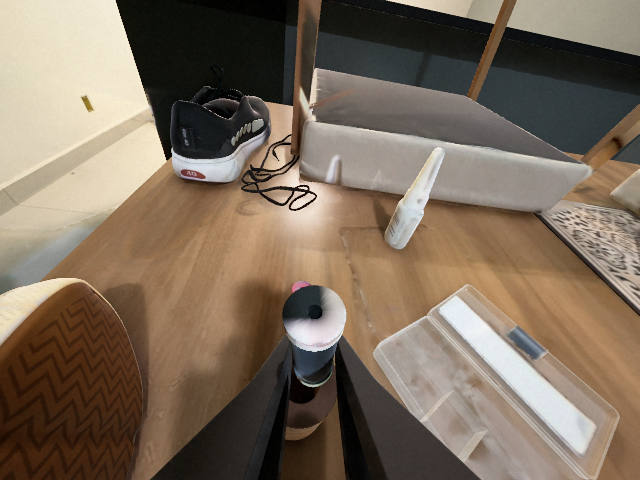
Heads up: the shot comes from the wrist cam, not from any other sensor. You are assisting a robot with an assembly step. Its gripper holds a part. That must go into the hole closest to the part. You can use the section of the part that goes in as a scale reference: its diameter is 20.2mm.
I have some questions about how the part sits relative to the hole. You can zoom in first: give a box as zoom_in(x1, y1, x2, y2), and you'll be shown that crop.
zoom_in(260, 260, 440, 440)
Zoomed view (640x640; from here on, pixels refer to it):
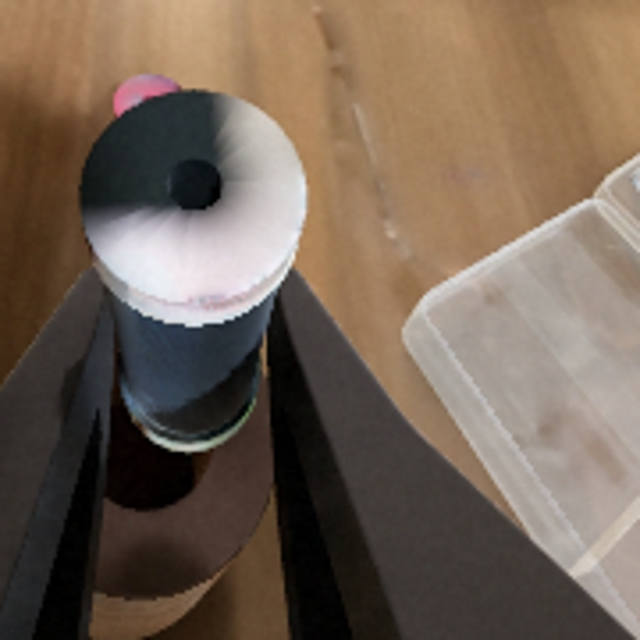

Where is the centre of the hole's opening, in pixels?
(147, 427)

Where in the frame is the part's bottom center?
(189, 372)

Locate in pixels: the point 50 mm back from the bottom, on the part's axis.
(192, 237)

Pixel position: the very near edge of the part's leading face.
(164, 448)

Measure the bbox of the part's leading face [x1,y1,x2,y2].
[120, 300, 258, 453]

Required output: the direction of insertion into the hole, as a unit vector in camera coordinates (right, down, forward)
[-0.15, 0.71, 0.69]

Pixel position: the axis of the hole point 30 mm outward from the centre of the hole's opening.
(168, 358)

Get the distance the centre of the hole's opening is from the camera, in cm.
15.1 cm

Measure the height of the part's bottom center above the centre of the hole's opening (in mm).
15.7 mm

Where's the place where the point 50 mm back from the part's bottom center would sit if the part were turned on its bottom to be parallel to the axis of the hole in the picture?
(251, 207)

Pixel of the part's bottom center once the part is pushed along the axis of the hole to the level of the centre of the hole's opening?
(177, 406)

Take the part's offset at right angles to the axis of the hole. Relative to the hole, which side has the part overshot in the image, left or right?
Right

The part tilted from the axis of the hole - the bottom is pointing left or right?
right

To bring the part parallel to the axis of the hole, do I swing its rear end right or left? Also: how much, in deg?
right, 5°

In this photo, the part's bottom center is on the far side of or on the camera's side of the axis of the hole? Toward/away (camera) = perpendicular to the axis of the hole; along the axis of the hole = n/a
far side

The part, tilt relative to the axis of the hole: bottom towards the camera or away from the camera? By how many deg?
away, 6°

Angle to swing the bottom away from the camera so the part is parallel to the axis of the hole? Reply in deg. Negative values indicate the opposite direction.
-6
